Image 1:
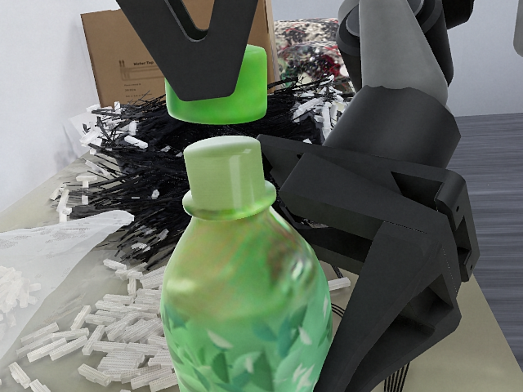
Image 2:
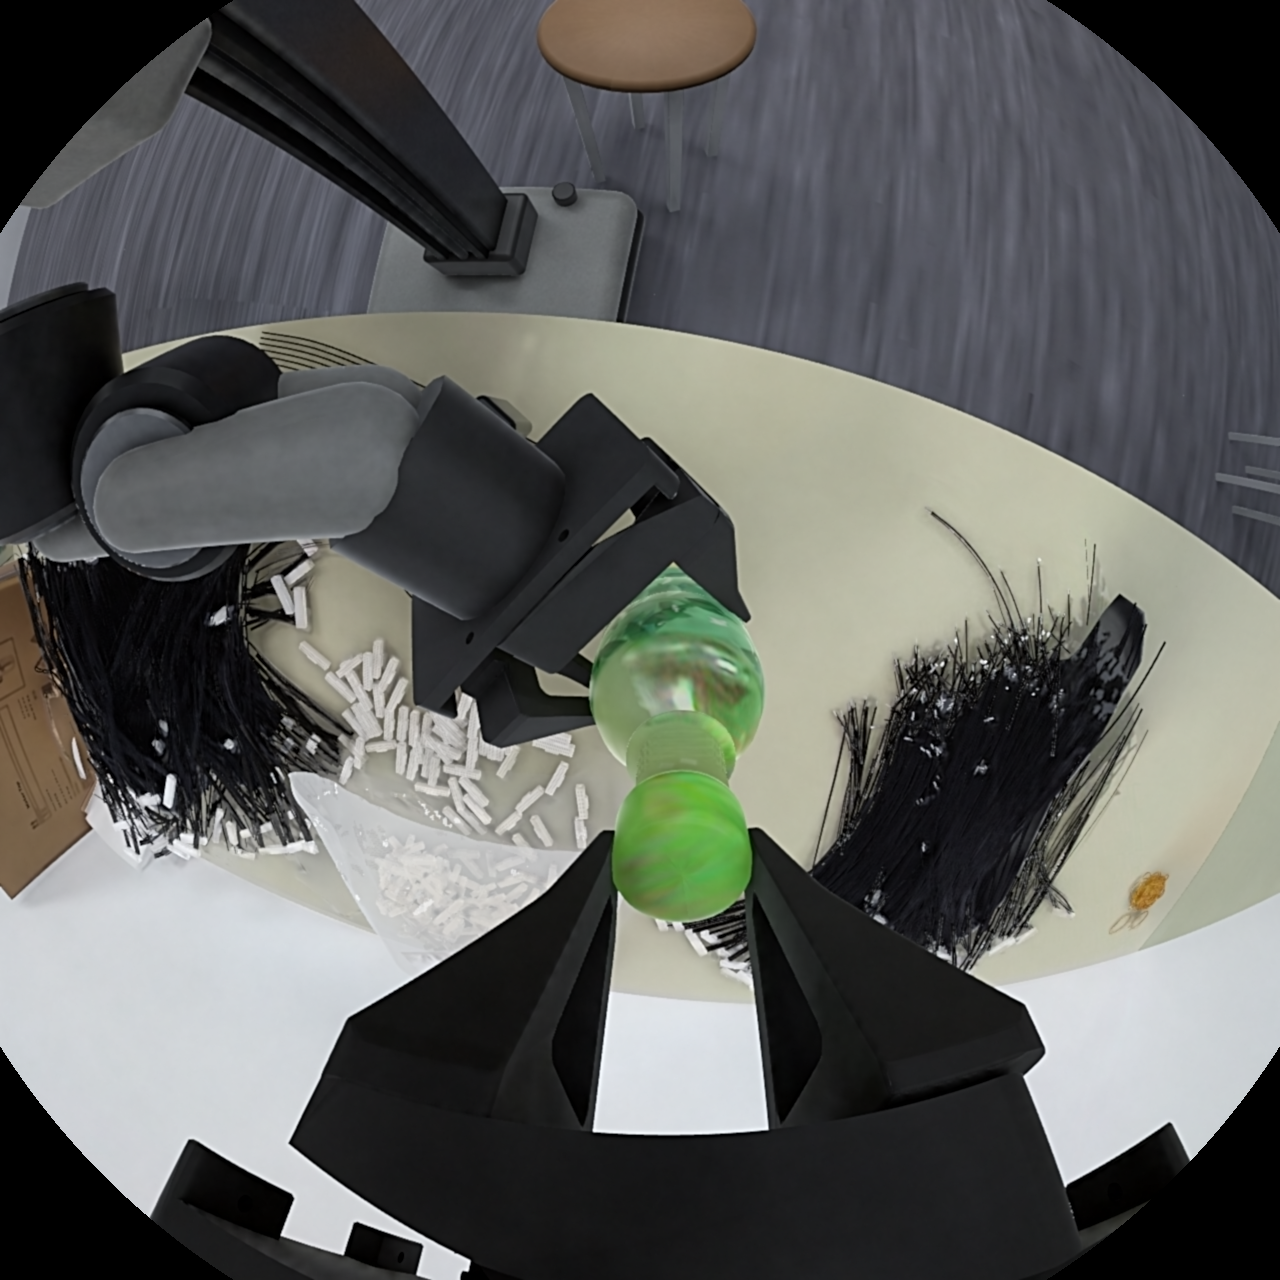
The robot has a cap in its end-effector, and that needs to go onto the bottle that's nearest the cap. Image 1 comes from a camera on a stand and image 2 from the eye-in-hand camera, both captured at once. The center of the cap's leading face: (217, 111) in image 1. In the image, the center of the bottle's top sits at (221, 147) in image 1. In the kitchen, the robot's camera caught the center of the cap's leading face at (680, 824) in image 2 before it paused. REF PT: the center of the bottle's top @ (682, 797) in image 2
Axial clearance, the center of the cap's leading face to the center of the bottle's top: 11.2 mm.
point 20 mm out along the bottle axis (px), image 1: (212, 82)
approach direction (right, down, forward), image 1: [0.10, 0.91, 0.41]
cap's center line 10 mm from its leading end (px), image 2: (681, 848)
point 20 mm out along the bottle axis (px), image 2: (683, 850)
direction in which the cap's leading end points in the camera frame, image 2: [0.05, -0.22, 0.98]
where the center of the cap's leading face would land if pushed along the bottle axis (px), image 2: (679, 796)
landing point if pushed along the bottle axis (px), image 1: (222, 146)

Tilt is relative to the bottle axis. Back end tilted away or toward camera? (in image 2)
toward

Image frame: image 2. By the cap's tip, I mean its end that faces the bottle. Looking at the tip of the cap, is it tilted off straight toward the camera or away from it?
Away

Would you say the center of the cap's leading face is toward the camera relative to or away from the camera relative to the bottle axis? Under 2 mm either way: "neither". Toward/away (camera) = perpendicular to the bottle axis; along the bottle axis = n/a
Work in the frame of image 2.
neither
